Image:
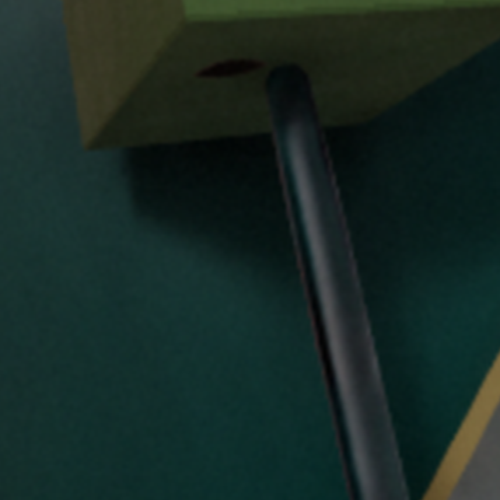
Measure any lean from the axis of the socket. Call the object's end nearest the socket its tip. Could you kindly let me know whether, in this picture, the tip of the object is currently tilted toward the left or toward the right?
The tip is tilted toward the left.

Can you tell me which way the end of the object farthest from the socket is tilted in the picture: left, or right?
Right

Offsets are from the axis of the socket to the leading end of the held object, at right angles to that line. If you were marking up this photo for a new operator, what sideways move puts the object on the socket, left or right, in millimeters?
Left, 6.3 mm

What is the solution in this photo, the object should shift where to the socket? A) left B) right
A

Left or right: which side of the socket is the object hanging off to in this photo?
right

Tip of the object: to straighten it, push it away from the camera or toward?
Toward
